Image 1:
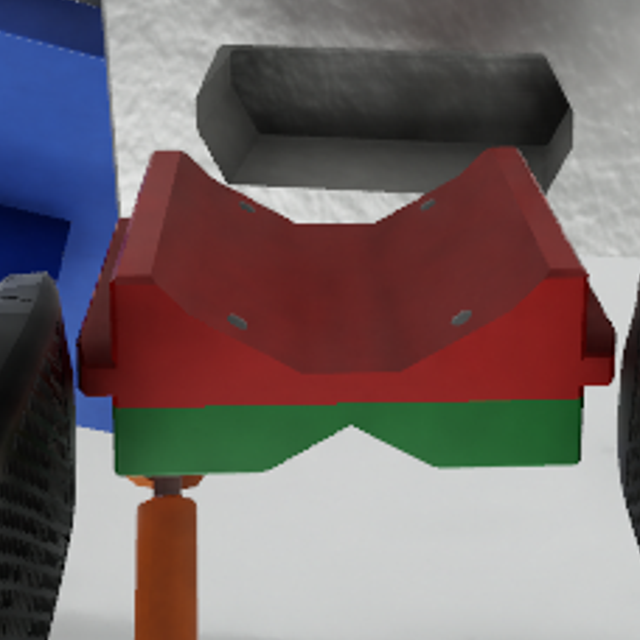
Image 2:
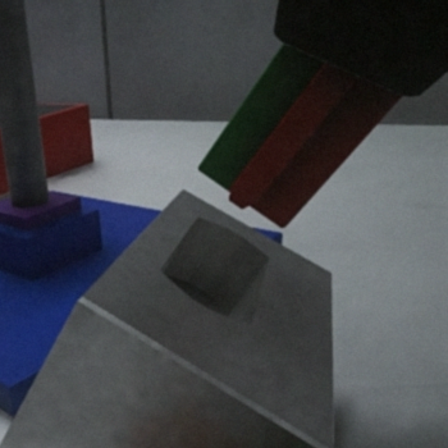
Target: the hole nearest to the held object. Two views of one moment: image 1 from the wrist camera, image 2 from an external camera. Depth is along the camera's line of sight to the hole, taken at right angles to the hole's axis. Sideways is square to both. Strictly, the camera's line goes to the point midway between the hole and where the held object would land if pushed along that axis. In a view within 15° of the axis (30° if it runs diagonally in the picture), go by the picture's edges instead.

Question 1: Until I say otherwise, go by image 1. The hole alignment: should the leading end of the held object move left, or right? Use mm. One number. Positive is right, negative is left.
0
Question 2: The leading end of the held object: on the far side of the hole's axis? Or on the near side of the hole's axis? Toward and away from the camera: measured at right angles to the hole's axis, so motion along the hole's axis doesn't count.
Far side
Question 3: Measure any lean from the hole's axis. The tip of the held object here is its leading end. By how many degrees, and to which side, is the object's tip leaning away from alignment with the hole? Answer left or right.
10 degrees, left
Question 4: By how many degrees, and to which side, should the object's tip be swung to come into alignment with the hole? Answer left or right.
10 degrees, right
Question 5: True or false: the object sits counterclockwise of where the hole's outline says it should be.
False.
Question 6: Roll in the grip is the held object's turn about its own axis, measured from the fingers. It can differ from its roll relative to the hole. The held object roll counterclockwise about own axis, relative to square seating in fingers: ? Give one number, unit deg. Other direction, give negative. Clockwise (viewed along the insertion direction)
-1
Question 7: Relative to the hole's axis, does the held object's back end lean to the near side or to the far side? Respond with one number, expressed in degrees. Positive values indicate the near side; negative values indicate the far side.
9
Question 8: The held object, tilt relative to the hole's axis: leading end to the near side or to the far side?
Far side
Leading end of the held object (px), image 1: (336, 225)
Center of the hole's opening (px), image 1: (380, 121)
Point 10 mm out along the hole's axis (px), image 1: (368, 151)
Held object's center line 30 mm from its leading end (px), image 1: (348, 345)
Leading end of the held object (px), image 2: (266, 160)
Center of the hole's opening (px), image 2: (221, 263)
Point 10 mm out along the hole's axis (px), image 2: (246, 225)
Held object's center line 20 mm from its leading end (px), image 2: (334, 74)
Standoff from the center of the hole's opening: 23 mm
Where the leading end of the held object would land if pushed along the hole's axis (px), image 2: (207, 252)
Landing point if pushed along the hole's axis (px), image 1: (368, 147)
